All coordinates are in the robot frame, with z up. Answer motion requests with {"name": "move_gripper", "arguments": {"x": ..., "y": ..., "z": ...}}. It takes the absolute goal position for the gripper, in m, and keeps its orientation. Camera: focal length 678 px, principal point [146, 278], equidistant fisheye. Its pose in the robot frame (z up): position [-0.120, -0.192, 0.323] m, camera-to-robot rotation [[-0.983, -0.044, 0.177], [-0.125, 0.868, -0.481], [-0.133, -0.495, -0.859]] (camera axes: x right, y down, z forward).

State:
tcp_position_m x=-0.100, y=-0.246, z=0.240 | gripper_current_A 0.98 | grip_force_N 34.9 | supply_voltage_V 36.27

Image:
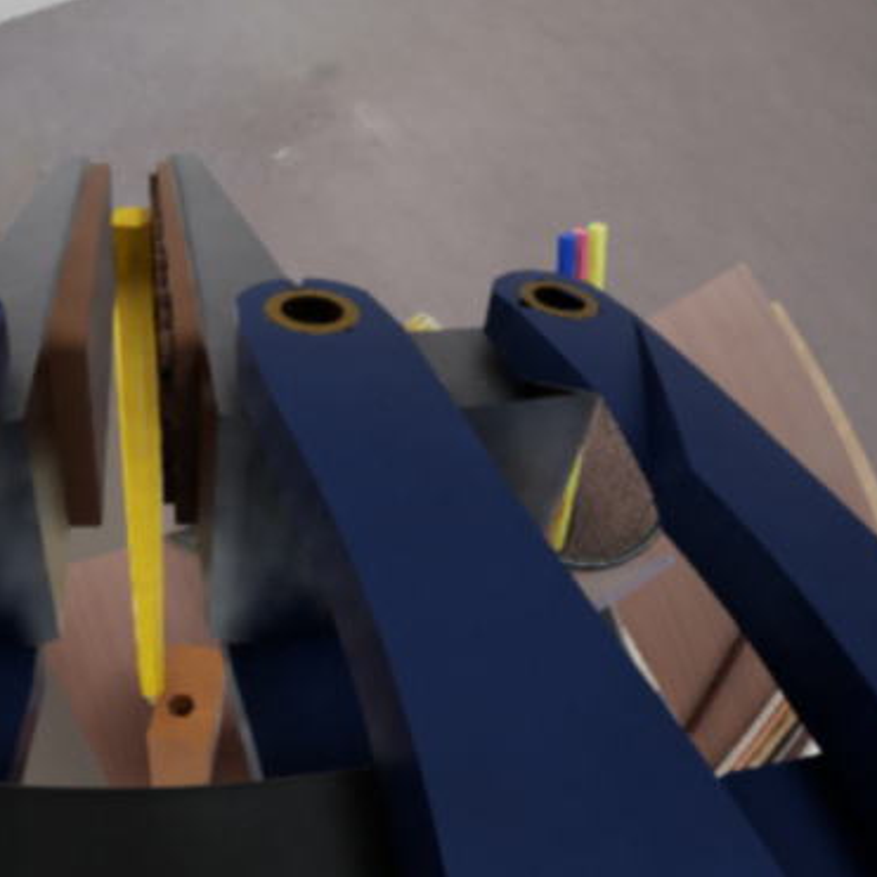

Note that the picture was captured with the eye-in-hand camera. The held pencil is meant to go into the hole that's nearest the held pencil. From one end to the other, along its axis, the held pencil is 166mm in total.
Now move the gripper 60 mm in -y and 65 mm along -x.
{"name": "move_gripper", "arguments": {"x": -0.165, "y": -0.306, "z": 0.240}}

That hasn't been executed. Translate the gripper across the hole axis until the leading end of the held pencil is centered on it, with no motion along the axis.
{"name": "move_gripper", "arguments": {"x": -0.109, "y": -0.247, "z": 0.239}}
